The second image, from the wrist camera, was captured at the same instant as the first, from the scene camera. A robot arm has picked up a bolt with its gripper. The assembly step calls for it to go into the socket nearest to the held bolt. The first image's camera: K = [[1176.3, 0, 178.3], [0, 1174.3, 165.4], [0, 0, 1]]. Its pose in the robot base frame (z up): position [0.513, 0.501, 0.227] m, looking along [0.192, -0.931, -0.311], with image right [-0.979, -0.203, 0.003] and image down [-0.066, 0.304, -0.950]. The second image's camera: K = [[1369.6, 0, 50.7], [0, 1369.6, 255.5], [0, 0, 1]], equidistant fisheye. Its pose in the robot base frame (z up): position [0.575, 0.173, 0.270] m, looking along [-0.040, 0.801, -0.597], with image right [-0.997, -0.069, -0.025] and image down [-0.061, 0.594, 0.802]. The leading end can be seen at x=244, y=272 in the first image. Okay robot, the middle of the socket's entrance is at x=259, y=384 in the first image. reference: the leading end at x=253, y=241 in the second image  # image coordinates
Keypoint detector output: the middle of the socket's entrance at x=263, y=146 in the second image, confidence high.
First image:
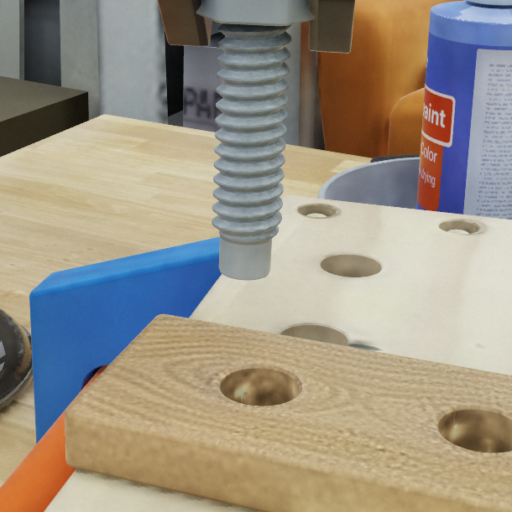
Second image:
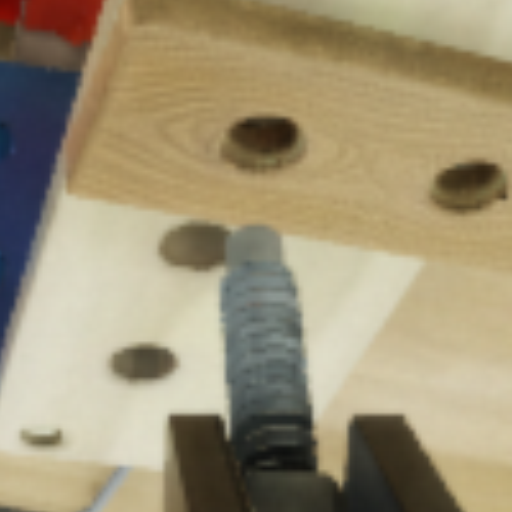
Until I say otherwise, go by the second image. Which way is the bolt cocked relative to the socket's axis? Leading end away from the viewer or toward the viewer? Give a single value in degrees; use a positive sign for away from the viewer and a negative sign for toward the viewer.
1
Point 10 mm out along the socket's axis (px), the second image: x=268, y=197
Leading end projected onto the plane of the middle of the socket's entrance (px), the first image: x=242, y=378
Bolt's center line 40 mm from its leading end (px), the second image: x=277, y=488
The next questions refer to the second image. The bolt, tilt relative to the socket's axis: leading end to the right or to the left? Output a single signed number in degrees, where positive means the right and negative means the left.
-1
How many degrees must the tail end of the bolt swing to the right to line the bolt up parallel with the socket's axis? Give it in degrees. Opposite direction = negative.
-1
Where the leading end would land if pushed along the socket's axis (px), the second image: x=244, y=139
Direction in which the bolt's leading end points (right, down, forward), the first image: [-0.02, 0.96, 0.29]
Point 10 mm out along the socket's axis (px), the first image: x=261, y=330
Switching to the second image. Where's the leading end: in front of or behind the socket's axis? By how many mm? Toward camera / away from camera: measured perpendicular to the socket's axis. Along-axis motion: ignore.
In front, 2.1 mm
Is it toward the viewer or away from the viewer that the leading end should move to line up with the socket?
Away
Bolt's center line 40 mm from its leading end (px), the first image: x=255, y=29
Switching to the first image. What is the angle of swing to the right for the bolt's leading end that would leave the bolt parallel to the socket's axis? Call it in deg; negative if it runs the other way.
1
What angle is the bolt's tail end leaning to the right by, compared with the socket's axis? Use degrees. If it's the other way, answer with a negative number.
1
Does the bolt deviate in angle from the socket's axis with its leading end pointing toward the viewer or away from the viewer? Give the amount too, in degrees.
Toward, 1°
